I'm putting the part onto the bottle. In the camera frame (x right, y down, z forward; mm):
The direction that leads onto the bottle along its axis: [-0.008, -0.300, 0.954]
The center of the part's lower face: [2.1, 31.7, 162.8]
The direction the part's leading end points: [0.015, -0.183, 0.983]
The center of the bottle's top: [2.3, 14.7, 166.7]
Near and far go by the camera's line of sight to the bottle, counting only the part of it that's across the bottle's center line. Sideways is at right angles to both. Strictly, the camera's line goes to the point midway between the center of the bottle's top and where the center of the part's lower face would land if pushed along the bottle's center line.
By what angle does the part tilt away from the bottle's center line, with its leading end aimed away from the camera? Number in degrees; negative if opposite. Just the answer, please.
7
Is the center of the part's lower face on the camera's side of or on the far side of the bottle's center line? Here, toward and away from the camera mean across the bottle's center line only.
far side
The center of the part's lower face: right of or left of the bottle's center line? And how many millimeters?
left, 1 mm
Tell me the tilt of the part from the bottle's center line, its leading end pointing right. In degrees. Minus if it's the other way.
1
